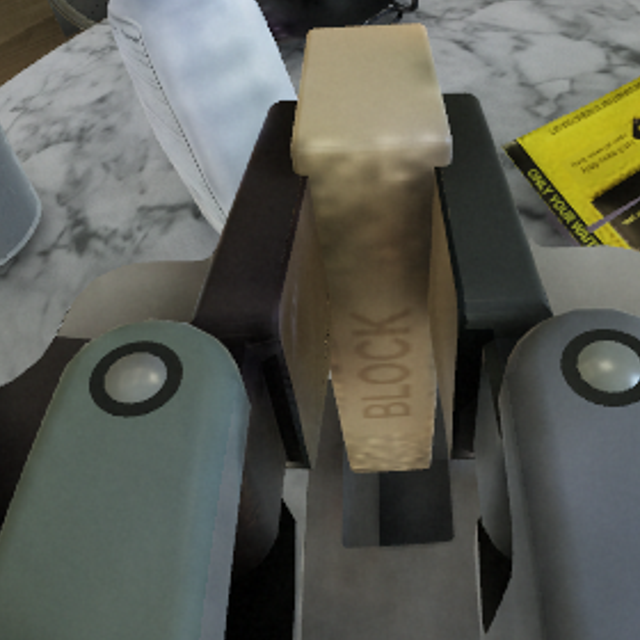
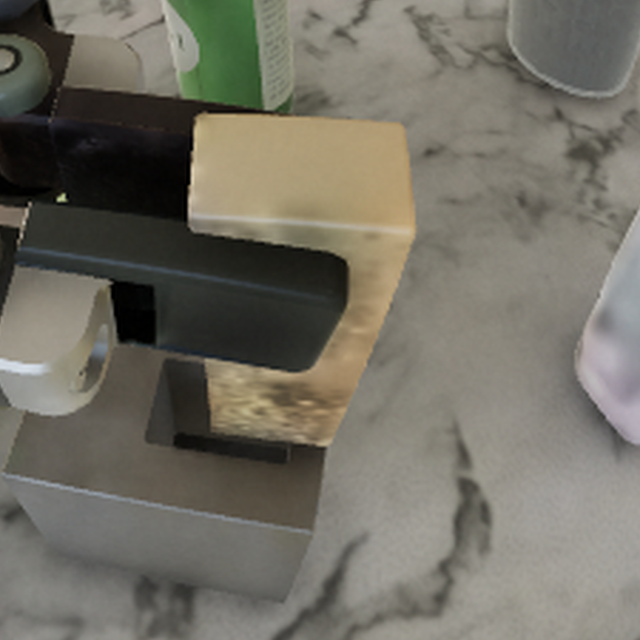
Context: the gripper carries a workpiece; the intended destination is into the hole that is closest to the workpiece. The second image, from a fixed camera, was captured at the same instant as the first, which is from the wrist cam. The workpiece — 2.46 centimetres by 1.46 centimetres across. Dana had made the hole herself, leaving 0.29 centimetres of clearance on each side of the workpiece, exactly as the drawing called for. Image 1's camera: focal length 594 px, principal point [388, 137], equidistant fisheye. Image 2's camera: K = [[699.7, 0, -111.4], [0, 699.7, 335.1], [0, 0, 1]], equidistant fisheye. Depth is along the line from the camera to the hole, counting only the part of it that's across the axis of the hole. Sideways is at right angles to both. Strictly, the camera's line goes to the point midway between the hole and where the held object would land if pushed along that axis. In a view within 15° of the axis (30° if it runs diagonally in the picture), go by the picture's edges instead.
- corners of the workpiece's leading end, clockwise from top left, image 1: [349, 365], [420, 361], [430, 469], [351, 474]
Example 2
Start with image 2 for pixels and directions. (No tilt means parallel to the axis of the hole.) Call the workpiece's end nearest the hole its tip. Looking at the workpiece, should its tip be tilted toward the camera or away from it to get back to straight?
toward
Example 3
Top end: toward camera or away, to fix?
away
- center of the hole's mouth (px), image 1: [395, 471]
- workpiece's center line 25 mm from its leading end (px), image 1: [383, 347]
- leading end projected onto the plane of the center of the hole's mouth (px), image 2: [274, 413]
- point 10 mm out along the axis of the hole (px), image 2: [222, 384]
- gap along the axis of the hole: 4 mm
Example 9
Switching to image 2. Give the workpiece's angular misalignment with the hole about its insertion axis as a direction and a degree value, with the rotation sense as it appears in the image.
anticlockwise 2 deg
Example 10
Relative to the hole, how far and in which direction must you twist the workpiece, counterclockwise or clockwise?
Twist it 2° clockwise.
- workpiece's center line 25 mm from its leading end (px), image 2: [283, 355]
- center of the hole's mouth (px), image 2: [223, 409]
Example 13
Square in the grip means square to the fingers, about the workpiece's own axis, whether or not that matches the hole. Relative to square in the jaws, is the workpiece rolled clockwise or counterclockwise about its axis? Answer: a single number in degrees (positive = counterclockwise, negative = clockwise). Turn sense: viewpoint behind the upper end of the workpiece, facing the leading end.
2
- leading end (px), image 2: [274, 405]
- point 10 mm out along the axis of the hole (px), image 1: [385, 453]
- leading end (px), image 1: [387, 415]
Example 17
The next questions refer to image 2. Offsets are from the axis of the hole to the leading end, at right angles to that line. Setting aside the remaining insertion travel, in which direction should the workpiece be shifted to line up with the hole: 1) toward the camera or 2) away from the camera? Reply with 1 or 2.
2
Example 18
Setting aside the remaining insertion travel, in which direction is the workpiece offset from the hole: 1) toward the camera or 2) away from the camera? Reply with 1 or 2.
1
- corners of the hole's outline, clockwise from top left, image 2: [163, 358], [300, 375], [287, 465], [142, 442]
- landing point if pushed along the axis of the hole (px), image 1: [390, 422]
